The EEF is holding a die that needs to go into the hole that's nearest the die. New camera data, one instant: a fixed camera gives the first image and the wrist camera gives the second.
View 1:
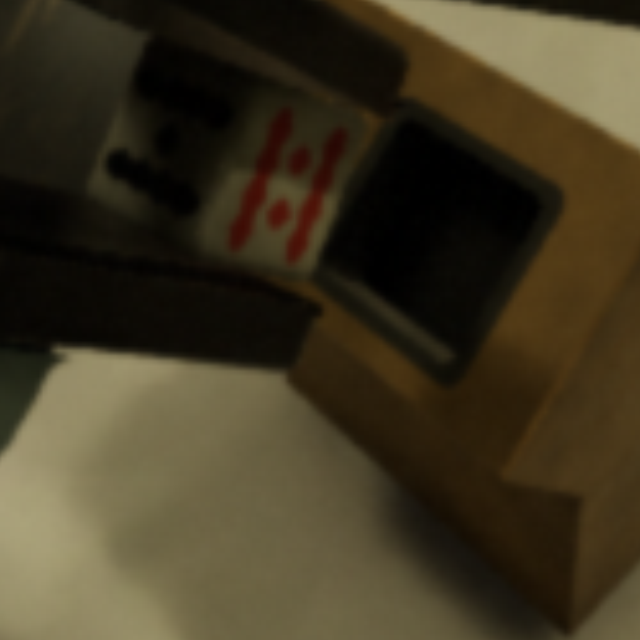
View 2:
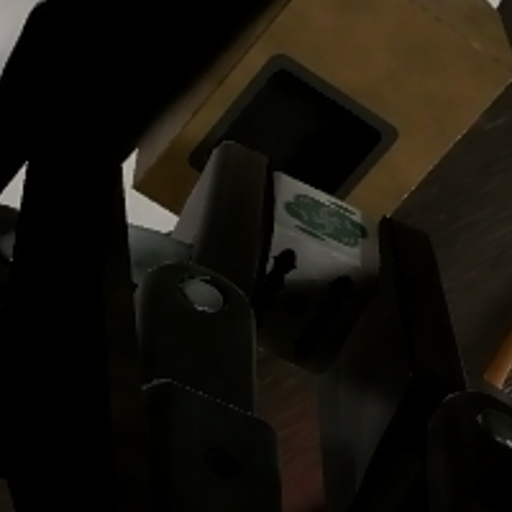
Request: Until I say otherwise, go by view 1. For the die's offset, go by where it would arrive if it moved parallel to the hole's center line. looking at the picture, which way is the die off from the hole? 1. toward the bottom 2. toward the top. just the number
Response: 1
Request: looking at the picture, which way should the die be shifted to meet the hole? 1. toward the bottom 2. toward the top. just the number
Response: 2
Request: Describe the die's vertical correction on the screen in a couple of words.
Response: Move it up
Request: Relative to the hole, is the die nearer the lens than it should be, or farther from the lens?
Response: Farther
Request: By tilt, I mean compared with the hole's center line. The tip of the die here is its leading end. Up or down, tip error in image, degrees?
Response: Up 4°
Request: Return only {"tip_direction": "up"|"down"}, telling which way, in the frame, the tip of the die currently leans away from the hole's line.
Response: {"tip_direction": "up"}
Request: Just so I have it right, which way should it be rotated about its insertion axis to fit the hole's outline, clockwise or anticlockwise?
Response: Clockwise
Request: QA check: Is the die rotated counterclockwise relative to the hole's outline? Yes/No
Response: Yes
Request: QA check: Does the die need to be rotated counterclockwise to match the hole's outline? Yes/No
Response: No
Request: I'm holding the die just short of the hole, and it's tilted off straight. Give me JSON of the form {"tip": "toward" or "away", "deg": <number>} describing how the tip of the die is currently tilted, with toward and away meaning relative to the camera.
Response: {"tip": "toward", "deg": 5}
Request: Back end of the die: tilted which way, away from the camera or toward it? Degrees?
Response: Away from the camera, 5°
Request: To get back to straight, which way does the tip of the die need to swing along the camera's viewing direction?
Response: Away from the camera
